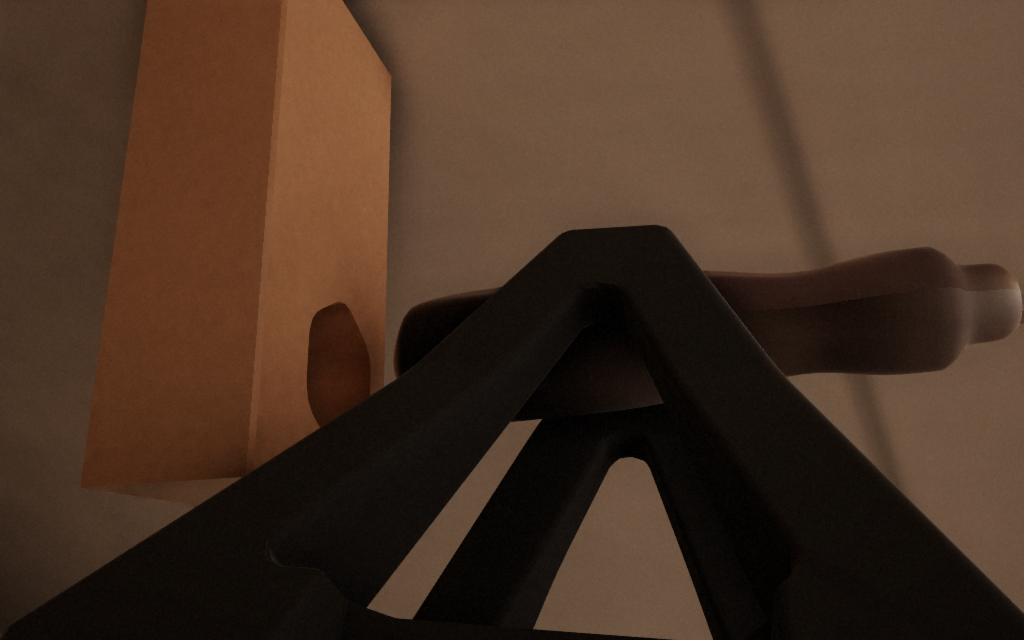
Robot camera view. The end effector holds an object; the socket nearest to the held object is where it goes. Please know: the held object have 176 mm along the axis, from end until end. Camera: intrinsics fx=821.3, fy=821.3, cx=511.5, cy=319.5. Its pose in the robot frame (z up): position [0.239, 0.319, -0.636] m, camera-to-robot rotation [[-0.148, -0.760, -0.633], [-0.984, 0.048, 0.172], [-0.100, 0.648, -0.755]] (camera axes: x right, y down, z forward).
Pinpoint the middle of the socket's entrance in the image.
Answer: [341, 376]
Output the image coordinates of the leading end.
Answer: [401, 366]
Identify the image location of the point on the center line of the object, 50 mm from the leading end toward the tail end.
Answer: [775, 324]
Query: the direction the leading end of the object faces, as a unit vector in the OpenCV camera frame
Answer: [-0.97, 0.12, 0.20]
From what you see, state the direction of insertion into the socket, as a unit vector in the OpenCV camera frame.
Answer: [-0.97, 0.10, 0.21]
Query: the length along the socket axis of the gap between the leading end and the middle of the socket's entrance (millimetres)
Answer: 6.7 mm
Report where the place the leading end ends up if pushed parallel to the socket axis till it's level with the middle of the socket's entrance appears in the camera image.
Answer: [356, 370]
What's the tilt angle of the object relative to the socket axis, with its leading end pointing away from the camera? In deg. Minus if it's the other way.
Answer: -1
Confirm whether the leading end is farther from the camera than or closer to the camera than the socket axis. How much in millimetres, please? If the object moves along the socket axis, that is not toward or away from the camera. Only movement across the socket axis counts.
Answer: farther, 4.9 mm
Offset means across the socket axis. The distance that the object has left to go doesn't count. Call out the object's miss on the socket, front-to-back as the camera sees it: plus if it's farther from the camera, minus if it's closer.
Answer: +4.9 mm
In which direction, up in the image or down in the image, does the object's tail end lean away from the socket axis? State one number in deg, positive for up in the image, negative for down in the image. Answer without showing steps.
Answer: 1
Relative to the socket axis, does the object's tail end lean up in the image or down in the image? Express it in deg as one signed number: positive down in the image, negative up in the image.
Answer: -1
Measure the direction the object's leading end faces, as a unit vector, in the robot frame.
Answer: [-0.07, 1.00, 0.02]
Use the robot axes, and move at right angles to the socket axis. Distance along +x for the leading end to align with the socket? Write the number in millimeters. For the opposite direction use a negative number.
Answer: 2.9
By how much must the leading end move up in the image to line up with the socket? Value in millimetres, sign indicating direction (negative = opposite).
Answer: -0.6
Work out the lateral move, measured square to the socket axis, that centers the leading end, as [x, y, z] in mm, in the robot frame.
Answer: [2.9, 0.2, 4.1]
